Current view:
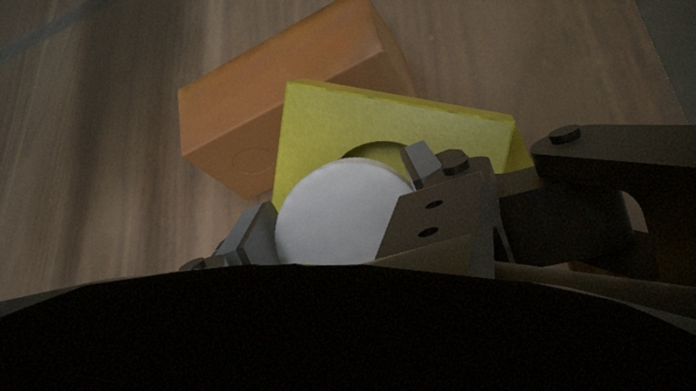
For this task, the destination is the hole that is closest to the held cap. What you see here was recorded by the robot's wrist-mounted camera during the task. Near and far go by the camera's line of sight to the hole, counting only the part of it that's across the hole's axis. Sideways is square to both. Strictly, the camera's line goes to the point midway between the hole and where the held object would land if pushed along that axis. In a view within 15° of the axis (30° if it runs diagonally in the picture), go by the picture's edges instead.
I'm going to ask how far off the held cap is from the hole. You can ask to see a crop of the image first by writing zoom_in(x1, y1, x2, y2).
zoom_in(260, 90, 550, 380)
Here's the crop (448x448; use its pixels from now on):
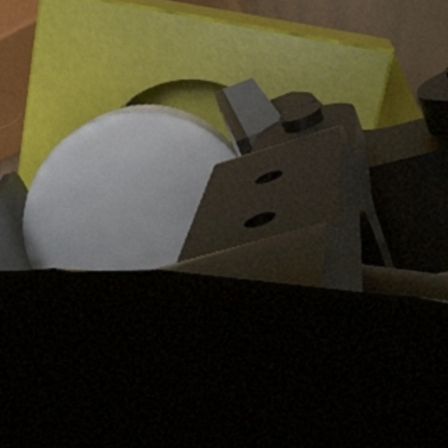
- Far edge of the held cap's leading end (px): (94, 300)
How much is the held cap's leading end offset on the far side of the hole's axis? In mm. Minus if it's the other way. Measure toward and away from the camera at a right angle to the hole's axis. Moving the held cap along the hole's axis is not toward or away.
-2.2
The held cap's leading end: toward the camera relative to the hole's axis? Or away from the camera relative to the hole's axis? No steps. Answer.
Toward
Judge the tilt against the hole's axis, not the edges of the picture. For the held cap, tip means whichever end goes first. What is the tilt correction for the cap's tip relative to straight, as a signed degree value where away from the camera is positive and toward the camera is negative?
-11°
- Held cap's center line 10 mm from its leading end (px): (144, 221)
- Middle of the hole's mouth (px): (192, 180)
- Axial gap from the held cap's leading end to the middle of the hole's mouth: 35.5 mm
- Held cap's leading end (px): (147, 210)
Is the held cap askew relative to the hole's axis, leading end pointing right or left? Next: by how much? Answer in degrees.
Left, 3 degrees
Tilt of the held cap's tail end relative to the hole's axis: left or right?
Right
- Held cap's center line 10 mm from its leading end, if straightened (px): (135, 229)
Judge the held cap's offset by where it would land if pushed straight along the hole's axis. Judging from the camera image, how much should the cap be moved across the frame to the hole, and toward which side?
4.1 mm toward the right
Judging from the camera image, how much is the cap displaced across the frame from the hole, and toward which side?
4.1 mm toward the left
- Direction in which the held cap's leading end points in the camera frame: [0.07, -0.11, 0.99]
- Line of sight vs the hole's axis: 17 degrees
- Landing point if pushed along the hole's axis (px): (180, 161)
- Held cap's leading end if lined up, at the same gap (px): (161, 233)
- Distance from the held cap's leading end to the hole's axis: 4.6 mm
